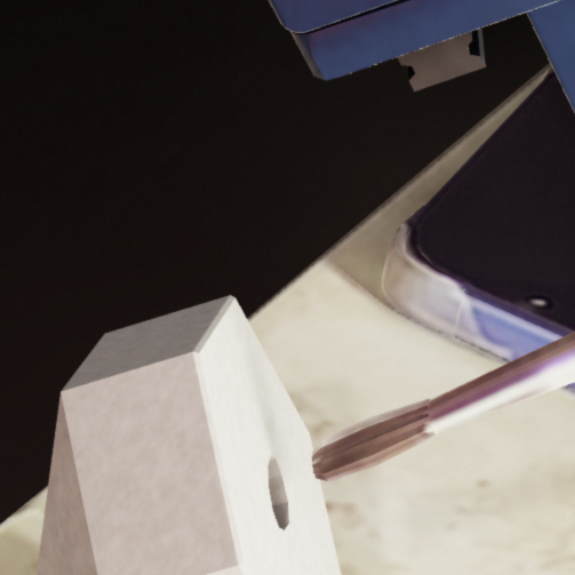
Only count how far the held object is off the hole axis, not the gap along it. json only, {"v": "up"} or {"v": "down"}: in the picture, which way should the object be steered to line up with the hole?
{"v": "down"}
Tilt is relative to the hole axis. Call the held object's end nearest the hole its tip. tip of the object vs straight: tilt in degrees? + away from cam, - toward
+6°
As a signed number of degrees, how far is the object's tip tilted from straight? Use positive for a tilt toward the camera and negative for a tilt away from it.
-6°
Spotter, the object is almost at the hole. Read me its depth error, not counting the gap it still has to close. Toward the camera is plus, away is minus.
-3.4 mm
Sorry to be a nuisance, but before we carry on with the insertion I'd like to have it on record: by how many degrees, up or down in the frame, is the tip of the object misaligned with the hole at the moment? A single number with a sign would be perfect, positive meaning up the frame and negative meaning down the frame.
-6°
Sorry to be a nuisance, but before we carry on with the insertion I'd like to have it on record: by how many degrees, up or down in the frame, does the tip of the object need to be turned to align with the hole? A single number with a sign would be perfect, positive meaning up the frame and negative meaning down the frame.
+6°
